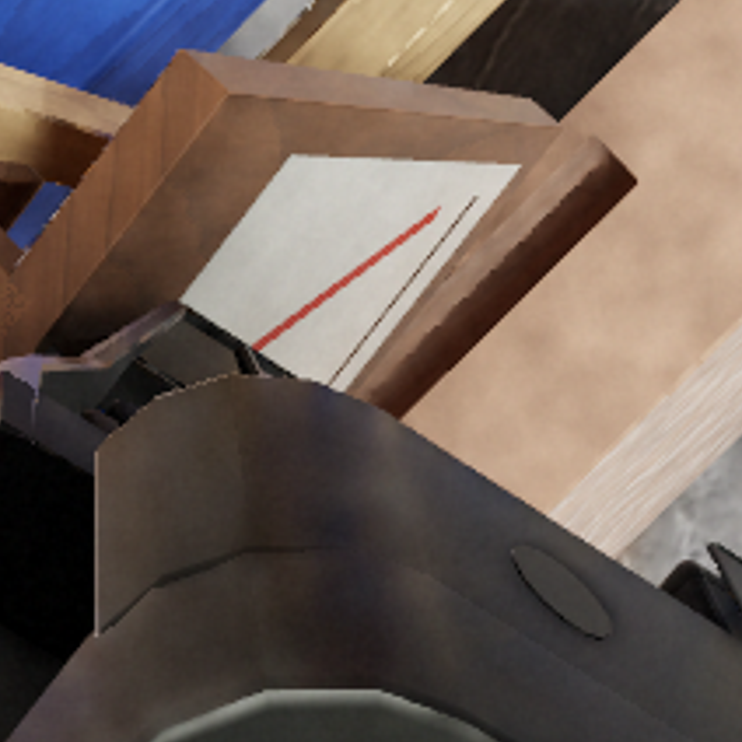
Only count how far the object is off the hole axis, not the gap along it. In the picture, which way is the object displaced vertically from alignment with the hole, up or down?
Up

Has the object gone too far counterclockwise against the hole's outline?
Yes

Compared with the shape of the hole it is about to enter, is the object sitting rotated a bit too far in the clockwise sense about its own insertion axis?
No

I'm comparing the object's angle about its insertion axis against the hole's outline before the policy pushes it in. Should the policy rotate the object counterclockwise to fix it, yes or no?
No.

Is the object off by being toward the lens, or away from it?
Away from the lens, 2.0 mm.

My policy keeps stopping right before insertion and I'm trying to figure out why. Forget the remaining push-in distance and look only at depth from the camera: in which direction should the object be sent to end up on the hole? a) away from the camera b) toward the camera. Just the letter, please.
b

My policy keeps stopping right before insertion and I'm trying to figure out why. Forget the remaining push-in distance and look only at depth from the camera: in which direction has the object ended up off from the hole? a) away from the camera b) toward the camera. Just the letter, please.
a

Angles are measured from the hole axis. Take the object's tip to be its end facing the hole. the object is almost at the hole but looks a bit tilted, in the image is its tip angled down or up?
its tip is angled up.

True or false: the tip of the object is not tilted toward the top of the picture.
False
